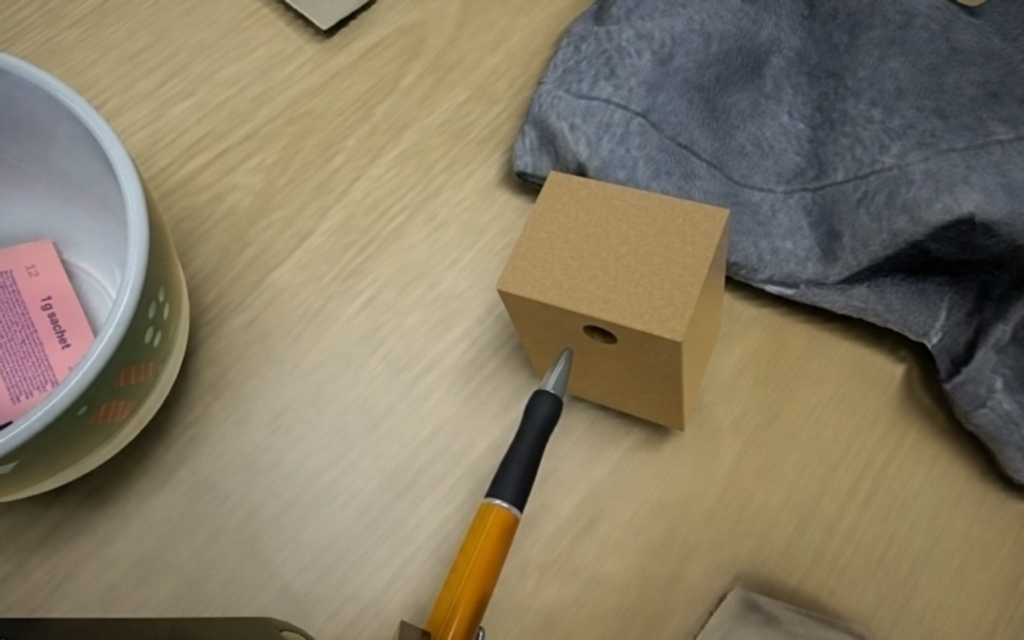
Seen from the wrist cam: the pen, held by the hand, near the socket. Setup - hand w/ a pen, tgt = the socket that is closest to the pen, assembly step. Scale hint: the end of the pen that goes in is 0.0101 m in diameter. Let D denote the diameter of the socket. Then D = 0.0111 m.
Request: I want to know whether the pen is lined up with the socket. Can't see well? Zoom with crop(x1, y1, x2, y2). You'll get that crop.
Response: crop(440, 260, 670, 490)
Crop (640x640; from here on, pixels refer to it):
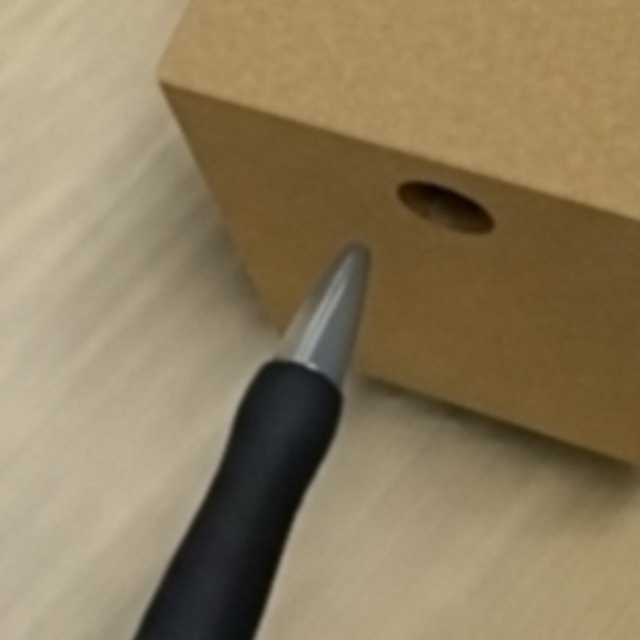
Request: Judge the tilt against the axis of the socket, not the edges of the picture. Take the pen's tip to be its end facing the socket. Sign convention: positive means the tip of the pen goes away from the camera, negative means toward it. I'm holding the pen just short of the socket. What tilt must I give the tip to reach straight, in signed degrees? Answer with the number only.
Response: -11
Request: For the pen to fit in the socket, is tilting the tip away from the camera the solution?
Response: No
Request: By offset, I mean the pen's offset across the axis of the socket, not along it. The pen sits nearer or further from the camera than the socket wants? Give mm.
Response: Further, 1.7 mm.
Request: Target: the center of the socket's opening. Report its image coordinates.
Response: (445, 208)
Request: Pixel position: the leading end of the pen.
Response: (359, 248)
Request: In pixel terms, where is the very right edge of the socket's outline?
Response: (494, 228)
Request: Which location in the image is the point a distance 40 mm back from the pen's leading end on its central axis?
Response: (220, 577)
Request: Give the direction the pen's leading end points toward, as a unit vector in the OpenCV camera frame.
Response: [0.37, -0.77, 0.52]
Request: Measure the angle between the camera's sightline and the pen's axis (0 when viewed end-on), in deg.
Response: 59 degrees
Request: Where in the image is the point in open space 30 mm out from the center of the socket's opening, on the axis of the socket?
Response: (340, 464)
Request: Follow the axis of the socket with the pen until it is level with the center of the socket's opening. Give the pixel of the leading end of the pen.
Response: (384, 189)
